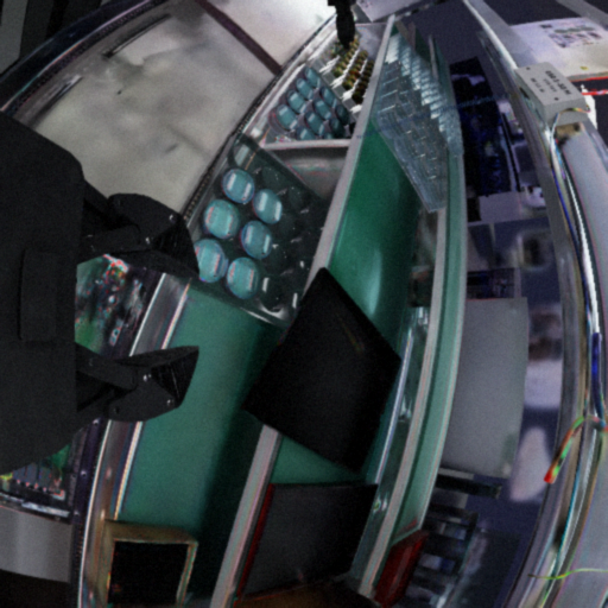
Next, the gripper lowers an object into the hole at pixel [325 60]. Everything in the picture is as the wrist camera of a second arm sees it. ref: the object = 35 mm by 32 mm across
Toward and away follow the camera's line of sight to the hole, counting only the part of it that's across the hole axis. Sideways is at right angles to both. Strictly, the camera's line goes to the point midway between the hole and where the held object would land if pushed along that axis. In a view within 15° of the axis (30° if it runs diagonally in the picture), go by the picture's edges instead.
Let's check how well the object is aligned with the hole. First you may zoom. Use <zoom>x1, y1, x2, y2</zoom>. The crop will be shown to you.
<zoom>250, 10, 370, 130</zoom>
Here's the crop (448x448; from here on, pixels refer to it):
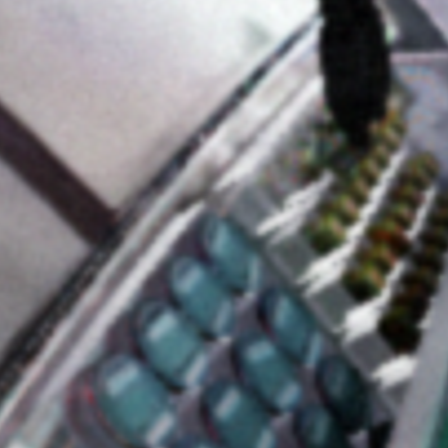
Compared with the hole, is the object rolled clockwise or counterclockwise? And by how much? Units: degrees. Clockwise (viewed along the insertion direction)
Can't tell exactly from this view: somewhere between 3° clockwise and 42° counterclockwise. I'd look again from closer, or from another side.
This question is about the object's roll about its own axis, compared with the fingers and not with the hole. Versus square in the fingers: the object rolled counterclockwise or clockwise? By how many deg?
Unclear from this view: probably between 25° clockwise and 20° counterclockwise. A closer look or another angle would help.
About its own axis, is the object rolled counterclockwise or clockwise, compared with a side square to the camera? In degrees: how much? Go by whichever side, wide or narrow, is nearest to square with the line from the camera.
Can't tell exactly from this view: somewhere between 2° counterclockwise and 47° counterclockwise. A closer look or another angle would help.
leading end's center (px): (324, 169)
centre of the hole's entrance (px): (279, 190)
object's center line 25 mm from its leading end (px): (346, 148)
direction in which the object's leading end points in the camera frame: [-0.55, 0.14, 0.82]
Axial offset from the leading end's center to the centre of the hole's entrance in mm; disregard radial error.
Hard to tell from this far: probably 10 to 100 mm. A closer look would settle it.
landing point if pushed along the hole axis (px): (290, 188)
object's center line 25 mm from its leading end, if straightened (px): (352, 154)
